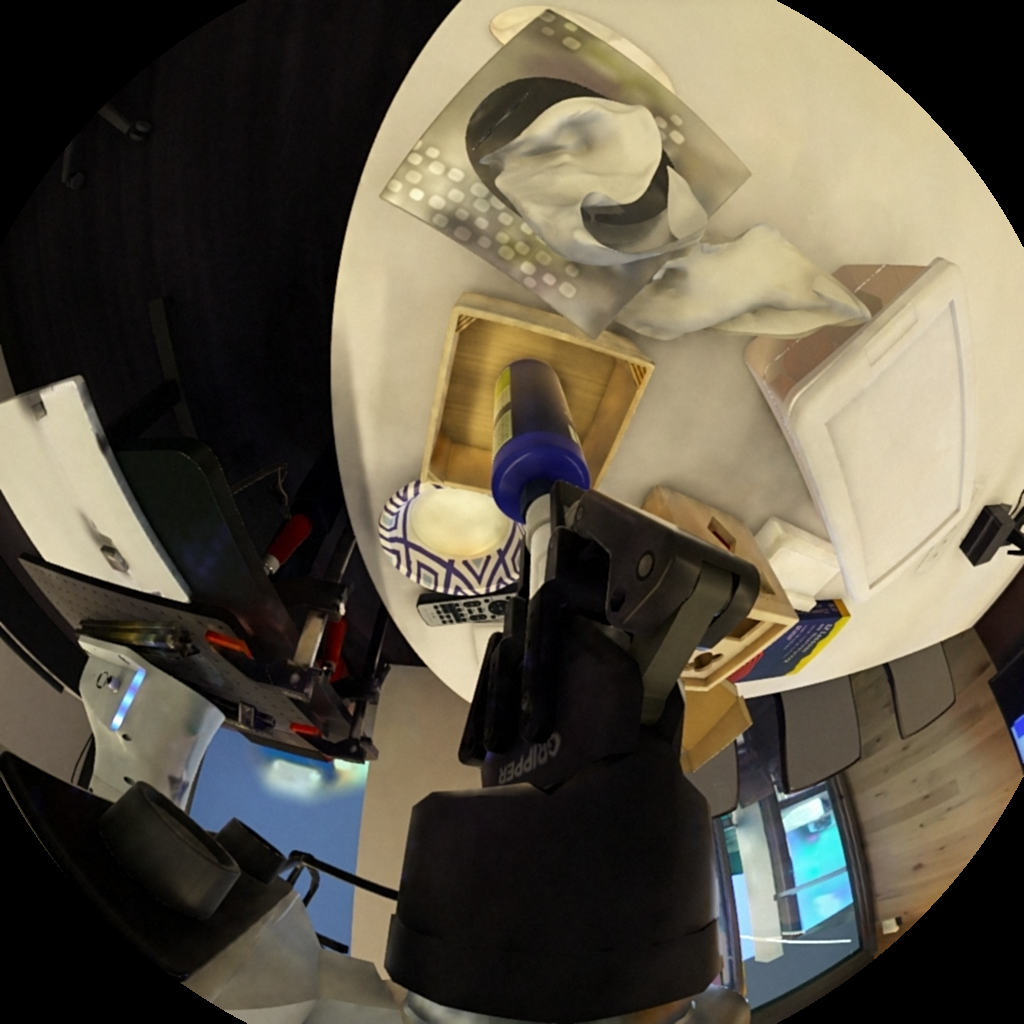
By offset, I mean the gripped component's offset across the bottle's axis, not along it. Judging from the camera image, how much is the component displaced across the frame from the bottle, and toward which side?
5 mm toward the right

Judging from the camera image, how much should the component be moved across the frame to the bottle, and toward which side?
5 mm toward the left

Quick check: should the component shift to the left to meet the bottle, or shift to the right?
It should shift to the left.

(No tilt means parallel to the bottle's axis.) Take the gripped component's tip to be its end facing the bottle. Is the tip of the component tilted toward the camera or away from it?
away

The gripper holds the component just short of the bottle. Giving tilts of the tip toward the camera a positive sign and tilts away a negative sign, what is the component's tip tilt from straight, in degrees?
-4°

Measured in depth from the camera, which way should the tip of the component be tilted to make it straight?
Toward the camera

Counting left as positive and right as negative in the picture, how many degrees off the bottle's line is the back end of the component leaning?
4°

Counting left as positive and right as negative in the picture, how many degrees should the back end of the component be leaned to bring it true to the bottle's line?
-4°

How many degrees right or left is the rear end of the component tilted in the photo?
4° left.
